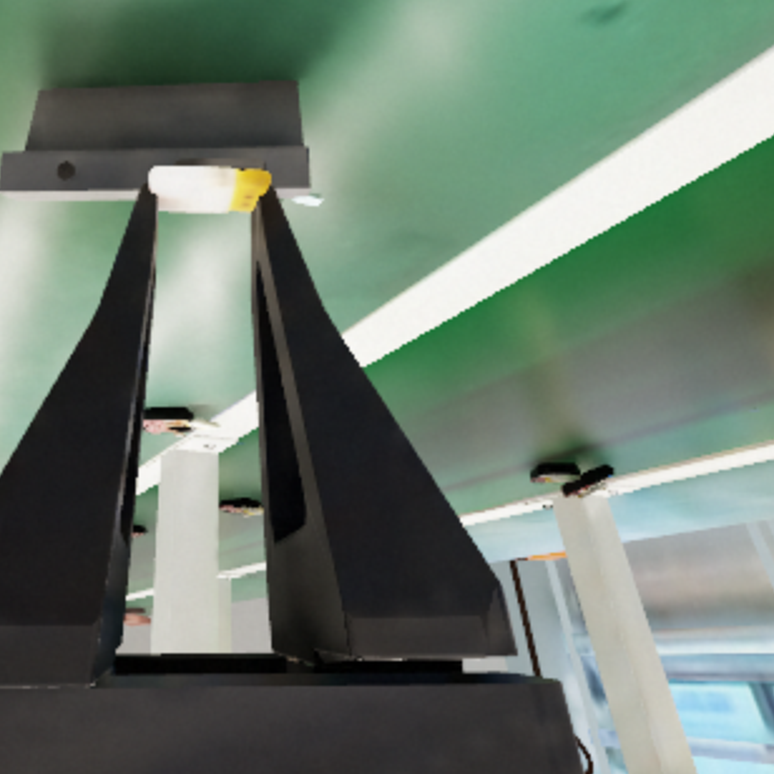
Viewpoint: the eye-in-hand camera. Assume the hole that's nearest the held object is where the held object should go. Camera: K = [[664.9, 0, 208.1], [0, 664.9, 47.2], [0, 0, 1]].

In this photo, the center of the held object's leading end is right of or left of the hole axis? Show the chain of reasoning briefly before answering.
Leading end at (205, 206), hole at (219, 168)
Gap along the axis ≈ 31.5 mm
Pushed straight in, it lands at (214, 222)
Its miss has a component of 5.0 px left
Scale that way ≈ 3.7 px/mm
Offset = 5.0 / 3.7 = 1.4 mm
Answer: Left
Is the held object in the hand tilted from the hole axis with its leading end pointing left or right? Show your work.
Leading end at (205, 206)
20 mm back along its center line: (210, 176)
If it were straight, that would be at (196, 192)
The difference has a component of 13.4 px right
At about 5.12 px/mm, that's 13.4 / 5.12 = 2.6 mm
Its tail end leans asin(2.6 / 20) = 7° that way, so its leading end points left
Answer: Left
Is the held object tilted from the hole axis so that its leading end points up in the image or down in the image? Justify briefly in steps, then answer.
Leading end at (205, 206)
20 mm back along its center line: (210, 176)
If it were straight, that would be at (196, 192)
The difference has a component of 15.5 px up in the image
At about 5.17 px/mm, that's 15.5 / 5.17 = 3.0 mm
Its tail end leans asin(3.0 / 20) = 9° that way, so its leading end points down in the image
Answer: Down
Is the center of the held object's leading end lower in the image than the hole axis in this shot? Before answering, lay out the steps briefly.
Leading end at (205, 206), hole at (219, 168)
Gap along the axis ≈ 31.5 mm
Pushed straight in, it lands at (214, 222)
Its miss has a component of 53.9 px down in the image
Scale that way ≈ 3.76 px/mm
Offset = 53.9 / 3.76 = 14.3 mm
Answer: Yes
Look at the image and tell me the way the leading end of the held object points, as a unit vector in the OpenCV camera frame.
[-0.05, 0.49, 0.87]
